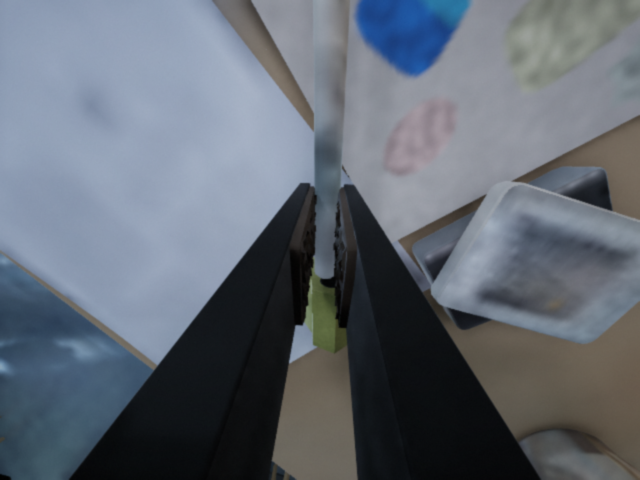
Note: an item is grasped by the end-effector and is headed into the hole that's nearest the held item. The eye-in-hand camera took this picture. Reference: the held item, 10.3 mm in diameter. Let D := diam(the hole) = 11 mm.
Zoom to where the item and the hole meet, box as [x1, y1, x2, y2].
[280, 210, 400, 330]
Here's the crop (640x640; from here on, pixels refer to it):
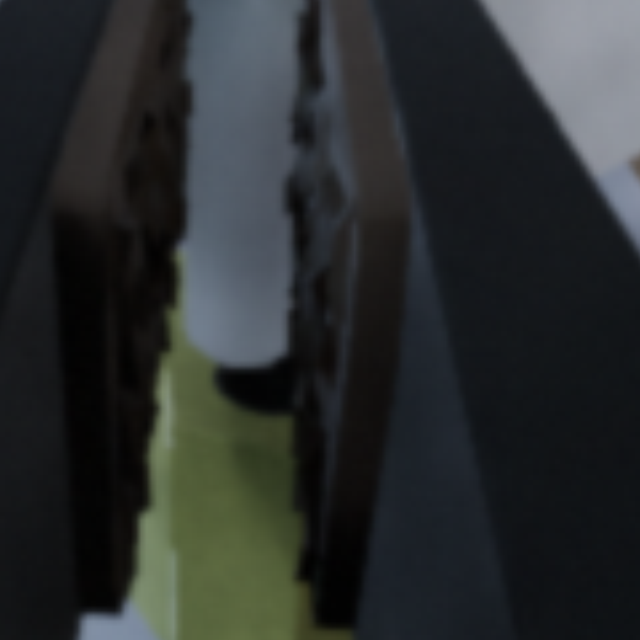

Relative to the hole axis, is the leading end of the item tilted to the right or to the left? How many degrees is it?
0°

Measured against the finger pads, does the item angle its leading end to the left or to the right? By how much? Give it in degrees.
right, 1°
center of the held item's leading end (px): (243, 347)
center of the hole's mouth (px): (280, 376)
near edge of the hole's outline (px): (280, 413)
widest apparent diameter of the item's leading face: 106 px
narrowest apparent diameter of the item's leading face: 59 px
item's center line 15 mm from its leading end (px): (246, 191)
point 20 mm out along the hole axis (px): (286, 165)
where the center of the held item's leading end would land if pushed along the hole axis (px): (242, 375)
